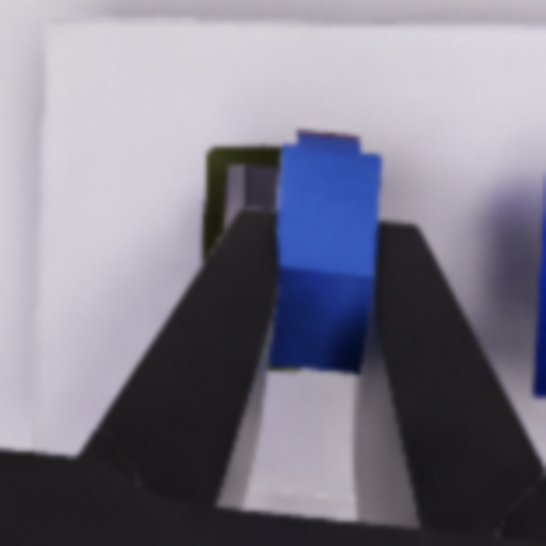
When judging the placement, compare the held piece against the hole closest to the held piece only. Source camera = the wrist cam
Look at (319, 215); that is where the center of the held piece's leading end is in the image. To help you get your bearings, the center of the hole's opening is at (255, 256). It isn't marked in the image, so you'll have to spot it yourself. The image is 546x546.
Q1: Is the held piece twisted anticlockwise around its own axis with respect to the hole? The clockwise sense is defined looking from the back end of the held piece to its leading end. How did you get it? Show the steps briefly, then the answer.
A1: Across its leading end, its midline runs from (288, 212) to (350, 218)
Matched to the hole, that would run from (288, 215) to (350, 215)
So it's rolled about 5° clockwise
=> no
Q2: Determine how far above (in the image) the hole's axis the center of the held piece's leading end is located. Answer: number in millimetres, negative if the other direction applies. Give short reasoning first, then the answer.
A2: Leading end at (319, 215), hole at (255, 256)
Gap along the axis ≈ 3.9 mm
Pushed straight in, it lands at (327, 214)
Its miss has a component of 43.5 px toward the top of the picture
Scale that way ≈ 9.46 px/mm
Offset = 43.5 / 9.46 = 4.6 mm
=> +4.6
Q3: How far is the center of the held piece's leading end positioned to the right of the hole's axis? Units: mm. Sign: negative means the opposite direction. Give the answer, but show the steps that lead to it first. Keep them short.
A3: Leading end at (319, 215), hole at (255, 256)
Gap along the axis ≈ 3.9 mm
Pushed straight in, it lands at (327, 214)
Its miss has a component of 71.2 px to the right
Scale that way ≈ 9.3 px/mm
Offset = 71.2 / 9.3 = 7.7 mm
=> +7.7
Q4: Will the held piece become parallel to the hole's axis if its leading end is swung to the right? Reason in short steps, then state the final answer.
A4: Leading end at (319, 215)
20 mm back along its center line: (319, 292)
If it were straight, that would be at (275, 222)
The difference has a component of 41.8 px to the right
At about 10.65 px/mm, that's 41.8 / 10.65 = 3.9 mm
Its back end leans asin(3.9 / 20) = 11° that way, so its leading end points to the left
=> yes
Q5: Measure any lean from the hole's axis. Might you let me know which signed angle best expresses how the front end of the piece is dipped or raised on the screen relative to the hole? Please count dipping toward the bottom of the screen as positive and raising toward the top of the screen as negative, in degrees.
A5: -19°
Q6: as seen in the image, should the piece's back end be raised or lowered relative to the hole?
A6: it should be raised.
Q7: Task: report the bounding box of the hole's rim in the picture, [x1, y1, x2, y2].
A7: [217, 163, 294, 349]
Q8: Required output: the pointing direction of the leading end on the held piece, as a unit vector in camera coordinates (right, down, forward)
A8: [0.11, -0.39, 0.91]
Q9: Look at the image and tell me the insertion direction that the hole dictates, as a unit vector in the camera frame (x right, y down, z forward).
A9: [0.32, -0.07, 0.94]
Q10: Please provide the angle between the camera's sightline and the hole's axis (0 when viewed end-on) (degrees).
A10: 14°
